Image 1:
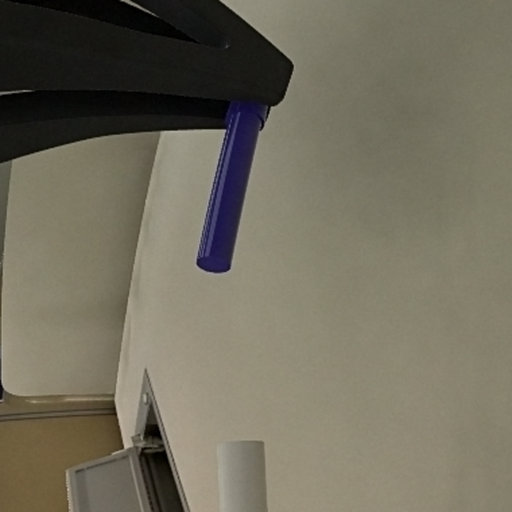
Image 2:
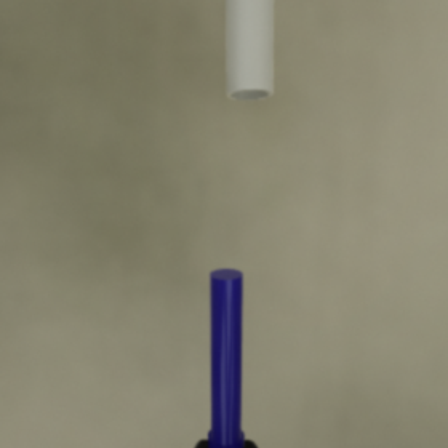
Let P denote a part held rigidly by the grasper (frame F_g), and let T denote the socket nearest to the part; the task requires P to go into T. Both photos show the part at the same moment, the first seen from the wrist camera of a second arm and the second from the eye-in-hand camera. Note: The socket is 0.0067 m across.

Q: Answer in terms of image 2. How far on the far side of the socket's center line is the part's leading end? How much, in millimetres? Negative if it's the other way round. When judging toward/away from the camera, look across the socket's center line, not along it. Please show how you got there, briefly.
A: Image 2: leading end at (226,274), socket at (249,95)
Image 1: leading end at (213,265), socket at (240,443)
Let g be the gap along the axis, d the offset away from image 2's camera, and s the offset to the right in image 2
s ≈ -4.3 mm
In image 2 it looks 29.4 mm out along the axis: 0.98 g + 0.22 d + 0.01 s = 29.4
In image 1 it looks -3.2 mm across the axis (right is positive): 0.92 d - 0.4 s = -3.2
Solving: g = 31.2 mm, d = -5.3 mm
=> -5.3
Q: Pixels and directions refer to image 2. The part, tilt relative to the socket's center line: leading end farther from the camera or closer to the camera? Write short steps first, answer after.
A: Leading end at (226,274)
30 mm back along its center line: (226,410)
If it were straight, that would be at (227,426)
The difference has a component of 13.2 px farther from the camera
At about 2.26 px/mm, that's 13.2 / 2.26 = 5.8 mm
Its tail end leans asin(5.8 / 30) = 11° that way, so its leading end points closer to the camera
=> closer
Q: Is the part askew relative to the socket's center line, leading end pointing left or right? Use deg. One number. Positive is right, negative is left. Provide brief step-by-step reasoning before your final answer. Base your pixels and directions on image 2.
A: Leading end at (226,274)
30 mm back along its center line: (226,410)
If it were straight, that would be at (227,426)
The difference has a component of 2.3 px left
At about 4.96 px/mm, that's 2.3 / 4.96 = 0.5 mm
Its tail end leans asin(0.5 / 30) = 1° that way, so its leading end points right
=> 1
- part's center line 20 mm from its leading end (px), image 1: (231,179)
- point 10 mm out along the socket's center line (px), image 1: (238,387)
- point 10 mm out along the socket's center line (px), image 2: (249,153)
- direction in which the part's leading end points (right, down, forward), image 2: [-0.02, -0.92, -0.40]
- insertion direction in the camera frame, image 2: [-0.02, -0.98, -0.21]
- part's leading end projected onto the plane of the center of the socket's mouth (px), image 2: (224,88)
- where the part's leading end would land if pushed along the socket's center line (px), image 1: (220,440)
